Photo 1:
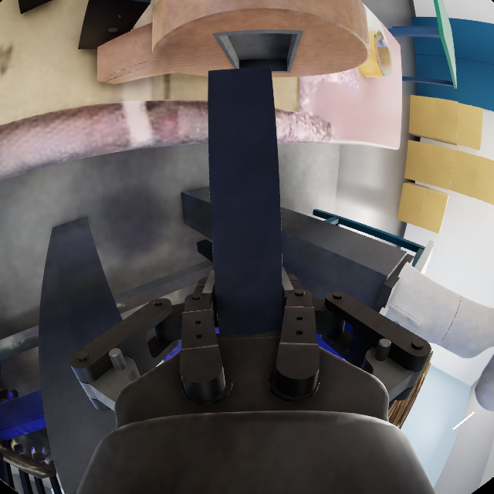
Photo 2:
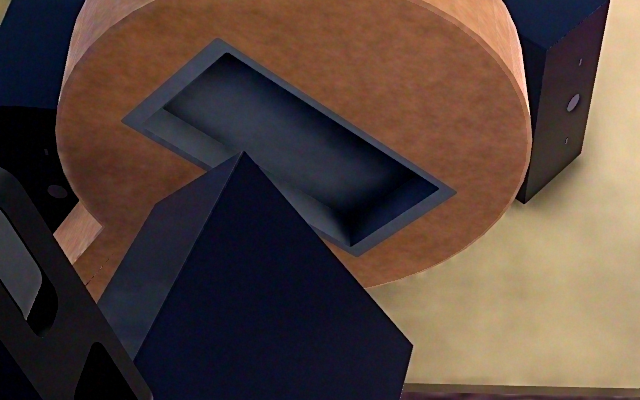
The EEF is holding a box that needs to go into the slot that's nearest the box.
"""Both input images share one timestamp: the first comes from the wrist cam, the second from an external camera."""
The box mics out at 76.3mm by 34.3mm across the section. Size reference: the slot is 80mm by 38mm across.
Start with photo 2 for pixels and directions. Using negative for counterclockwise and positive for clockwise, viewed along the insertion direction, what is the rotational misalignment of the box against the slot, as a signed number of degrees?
+6.7°
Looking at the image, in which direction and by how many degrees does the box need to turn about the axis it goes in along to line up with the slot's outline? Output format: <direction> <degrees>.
counterclockwise 6.7
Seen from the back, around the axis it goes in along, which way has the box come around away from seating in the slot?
Clockwise
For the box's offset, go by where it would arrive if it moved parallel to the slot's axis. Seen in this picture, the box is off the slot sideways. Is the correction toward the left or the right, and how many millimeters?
Toward the right, 1.2 mm
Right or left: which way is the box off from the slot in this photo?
It's off to the left.
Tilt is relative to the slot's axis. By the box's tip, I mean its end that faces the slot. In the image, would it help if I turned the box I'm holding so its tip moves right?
No
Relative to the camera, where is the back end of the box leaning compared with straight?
Toward the camera
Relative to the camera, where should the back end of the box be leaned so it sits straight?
Away from the camera
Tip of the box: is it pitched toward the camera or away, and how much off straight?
Away, 15.2°
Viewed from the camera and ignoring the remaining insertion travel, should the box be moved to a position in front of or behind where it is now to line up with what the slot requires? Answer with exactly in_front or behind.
in_front
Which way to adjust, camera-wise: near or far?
Near.
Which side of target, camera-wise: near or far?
Far.
